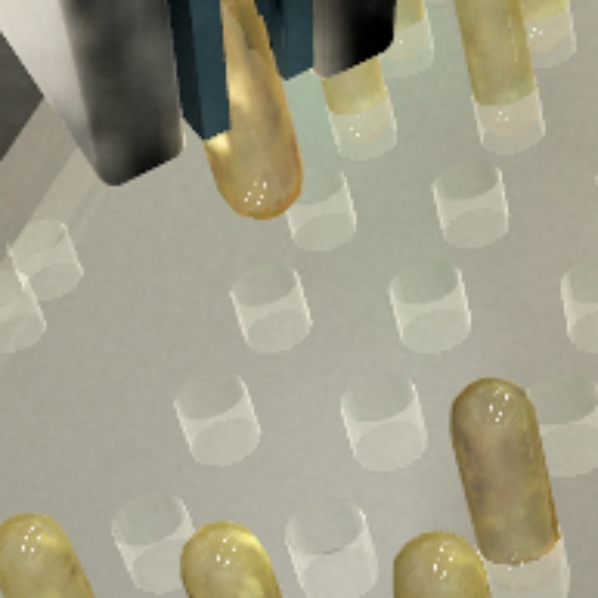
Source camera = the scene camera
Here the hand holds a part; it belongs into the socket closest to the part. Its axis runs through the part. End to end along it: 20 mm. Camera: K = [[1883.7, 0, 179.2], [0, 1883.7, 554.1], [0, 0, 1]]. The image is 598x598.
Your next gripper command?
Tilt the part's top 5° farther from the camera, pivoting on its lower end. Move the part 3.0 mm left and 4.1 mm closer to the camera. Then slide it straight in.
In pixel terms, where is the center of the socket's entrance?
[324, 526]
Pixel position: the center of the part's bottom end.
[270, 210]
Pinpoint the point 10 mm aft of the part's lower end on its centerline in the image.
[236, 93]
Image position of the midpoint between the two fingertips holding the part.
[182, 15]
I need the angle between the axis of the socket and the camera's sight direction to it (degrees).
48°
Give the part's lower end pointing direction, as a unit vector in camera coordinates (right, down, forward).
[0.26, 0.64, 0.72]
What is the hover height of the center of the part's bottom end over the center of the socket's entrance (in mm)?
26.3 mm
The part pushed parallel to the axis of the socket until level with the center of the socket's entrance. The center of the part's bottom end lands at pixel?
[351, 483]
